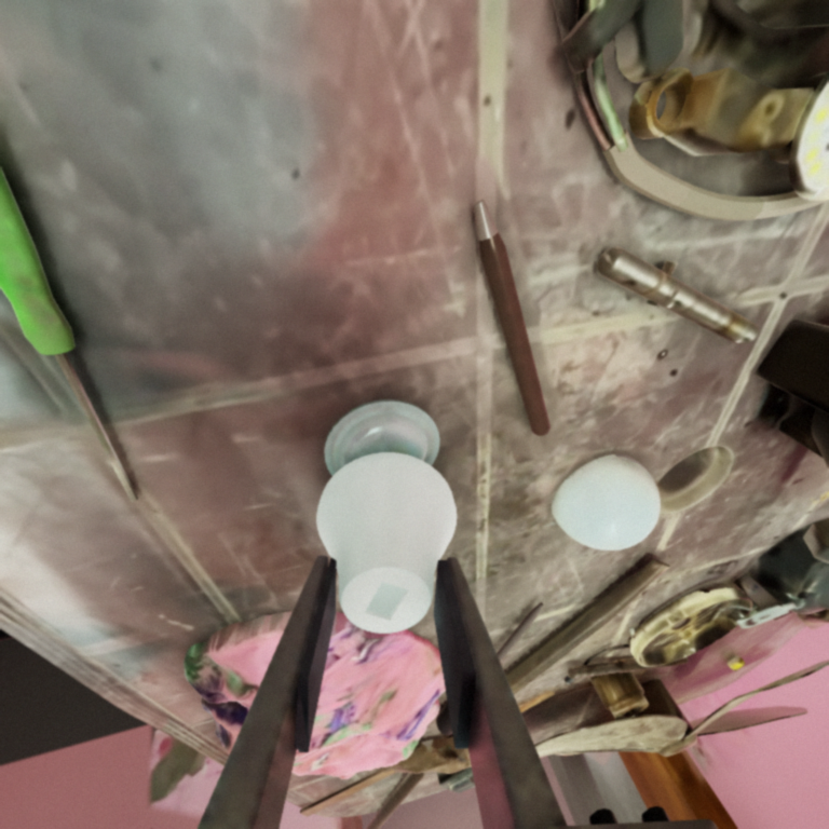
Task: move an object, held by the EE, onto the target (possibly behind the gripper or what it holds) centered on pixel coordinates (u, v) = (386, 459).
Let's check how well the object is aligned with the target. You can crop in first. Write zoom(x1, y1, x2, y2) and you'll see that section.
zoom(240, 390, 570, 720)
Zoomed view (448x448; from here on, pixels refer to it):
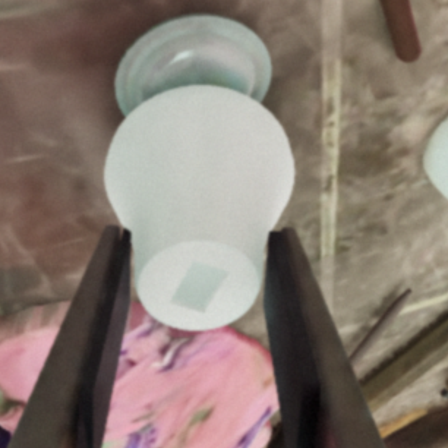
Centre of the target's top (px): [198, 94]
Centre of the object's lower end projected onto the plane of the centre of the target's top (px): [196, 143]

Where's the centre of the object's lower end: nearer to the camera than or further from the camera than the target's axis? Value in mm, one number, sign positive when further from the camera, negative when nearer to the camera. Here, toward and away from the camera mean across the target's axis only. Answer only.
20.9
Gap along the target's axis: 8.8 mm
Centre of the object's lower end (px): [200, 163]

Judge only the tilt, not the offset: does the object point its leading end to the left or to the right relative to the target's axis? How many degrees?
Right, 8°

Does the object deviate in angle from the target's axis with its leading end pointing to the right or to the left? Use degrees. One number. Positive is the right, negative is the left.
8
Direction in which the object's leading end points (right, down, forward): [-0.06, -0.36, 0.93]
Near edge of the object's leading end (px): [184, 84]

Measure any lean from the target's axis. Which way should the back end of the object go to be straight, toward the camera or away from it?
Away from the camera, by 13°.

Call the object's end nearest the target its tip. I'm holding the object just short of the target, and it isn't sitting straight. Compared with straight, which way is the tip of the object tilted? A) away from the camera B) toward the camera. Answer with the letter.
A
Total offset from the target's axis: 21.4 mm
